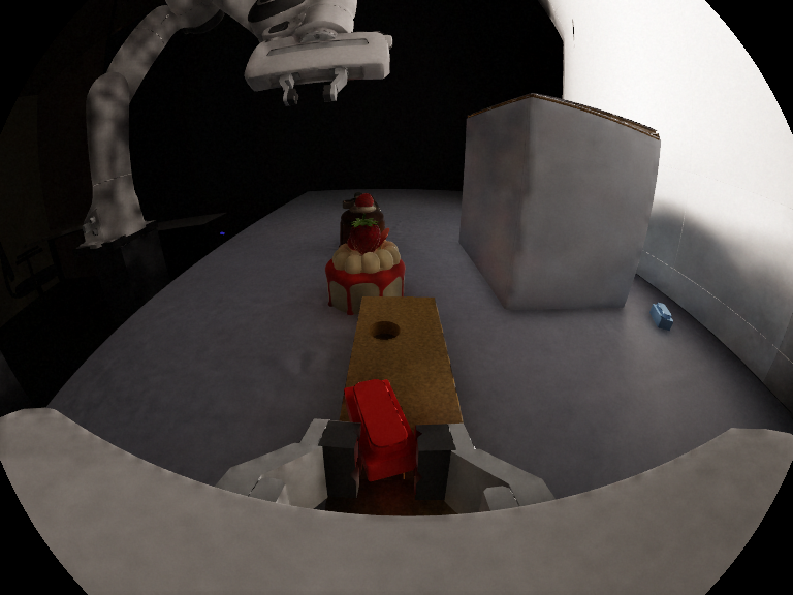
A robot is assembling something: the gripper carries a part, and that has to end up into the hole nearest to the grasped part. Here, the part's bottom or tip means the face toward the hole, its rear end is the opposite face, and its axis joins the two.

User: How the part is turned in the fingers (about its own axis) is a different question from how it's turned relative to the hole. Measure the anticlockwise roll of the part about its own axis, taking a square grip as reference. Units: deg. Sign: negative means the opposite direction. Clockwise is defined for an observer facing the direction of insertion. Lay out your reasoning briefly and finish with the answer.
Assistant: Across its bottom, its midline runs from [355, 441] to [402, 430]
Square in the fingers, that would run from [355, 434] to [404, 436]
So it's rolled about 20° anticlockwise
So: +20
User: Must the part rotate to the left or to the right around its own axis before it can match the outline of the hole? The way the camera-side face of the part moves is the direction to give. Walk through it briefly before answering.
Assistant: Across its bottom, its midline runs from [355, 441] to [402, 430]
Matched to the hole, that would run from [355, 435] to [404, 436]
So it's rolled about 19° to the right
So: left
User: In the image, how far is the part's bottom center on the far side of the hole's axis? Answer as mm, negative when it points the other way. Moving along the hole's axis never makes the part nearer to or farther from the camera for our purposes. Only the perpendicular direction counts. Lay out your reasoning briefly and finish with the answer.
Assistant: Bottom at [379, 435], hole at [378, 440]
Gap along the axis ≈ 8.2 mm
Pushed straight in, it lands at [380, 448]
Its miss has a component of 8.9 px nearer to the camera
Scale that way ≈ 2.28 px/mm
Offset = 8.9 / 2.28 = 3.9 mm
So: -3.9
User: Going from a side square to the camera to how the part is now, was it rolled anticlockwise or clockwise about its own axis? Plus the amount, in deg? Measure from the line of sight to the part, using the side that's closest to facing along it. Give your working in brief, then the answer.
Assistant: Across its bottom, its midline runs from [355, 441] to [402, 430]
Square to the camera, that would run from [355, 436] to [403, 434]
So it's rolled about 14° anticlockwise
So: 14 degrees anticlockwise
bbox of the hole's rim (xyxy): [350, 405, 404, 480]
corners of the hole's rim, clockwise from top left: [358, 405], [402, 406], [404, 480], [350, 478]
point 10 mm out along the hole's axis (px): [378, 423]
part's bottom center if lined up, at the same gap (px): [378, 426]
